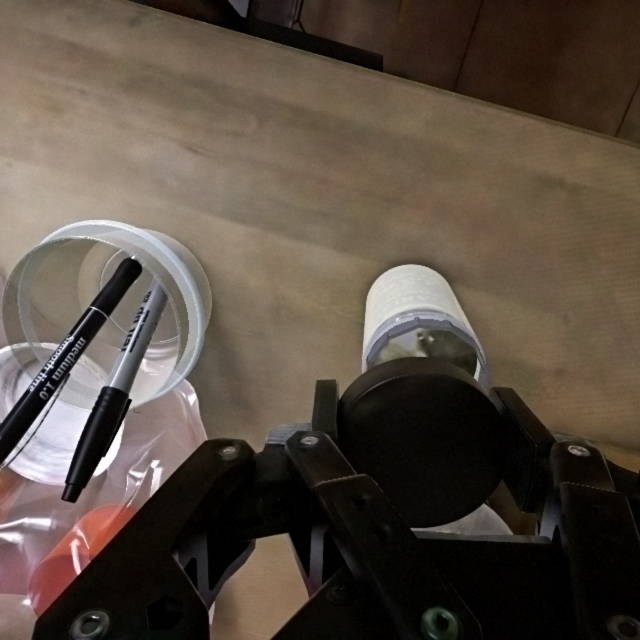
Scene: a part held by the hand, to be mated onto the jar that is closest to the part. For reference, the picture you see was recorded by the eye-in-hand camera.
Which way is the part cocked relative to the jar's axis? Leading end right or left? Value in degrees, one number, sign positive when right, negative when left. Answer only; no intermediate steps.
-4
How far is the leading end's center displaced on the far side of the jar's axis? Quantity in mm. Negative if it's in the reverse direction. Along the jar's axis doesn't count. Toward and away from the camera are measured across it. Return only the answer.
+1
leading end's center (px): (413, 432)
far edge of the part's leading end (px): (429, 501)
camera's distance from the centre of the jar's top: 19.4 cm
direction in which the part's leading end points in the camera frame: [0.02, -0.28, 0.96]
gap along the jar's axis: 32 mm
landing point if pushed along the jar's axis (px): (406, 389)
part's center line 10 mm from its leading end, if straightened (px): (416, 449)
